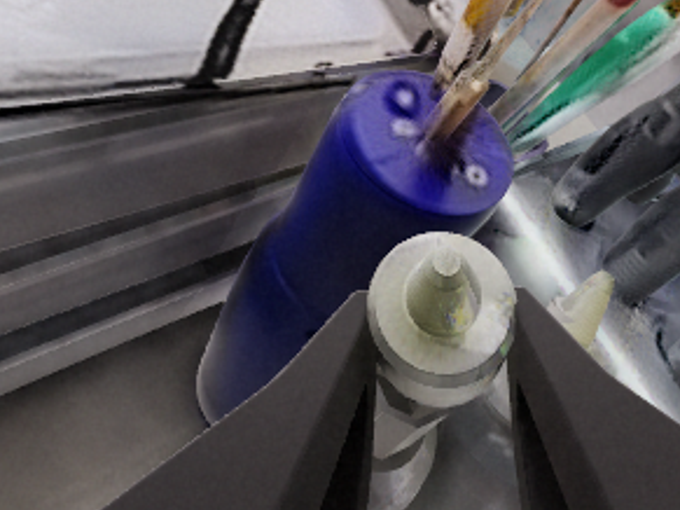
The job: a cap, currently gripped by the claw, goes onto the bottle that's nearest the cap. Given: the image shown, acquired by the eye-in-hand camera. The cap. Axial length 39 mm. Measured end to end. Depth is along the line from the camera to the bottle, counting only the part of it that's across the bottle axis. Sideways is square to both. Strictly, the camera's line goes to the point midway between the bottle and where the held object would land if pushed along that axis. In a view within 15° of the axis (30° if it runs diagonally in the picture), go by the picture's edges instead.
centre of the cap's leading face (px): [438, 337]
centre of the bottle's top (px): [413, 377]
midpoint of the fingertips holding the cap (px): [441, 319]
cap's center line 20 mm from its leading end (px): [439, 303]
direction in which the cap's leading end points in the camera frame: [0.00, 0.54, 0.84]
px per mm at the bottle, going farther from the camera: 4.7
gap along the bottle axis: 16.0 mm
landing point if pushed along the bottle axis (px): [402, 373]
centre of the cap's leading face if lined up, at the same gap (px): [449, 341]
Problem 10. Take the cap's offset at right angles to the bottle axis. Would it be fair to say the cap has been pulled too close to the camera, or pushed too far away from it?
pulled
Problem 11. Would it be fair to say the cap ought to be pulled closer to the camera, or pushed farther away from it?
pushed
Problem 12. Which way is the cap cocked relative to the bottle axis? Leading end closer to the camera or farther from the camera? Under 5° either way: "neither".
farther
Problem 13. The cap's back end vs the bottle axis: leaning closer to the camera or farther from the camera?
closer
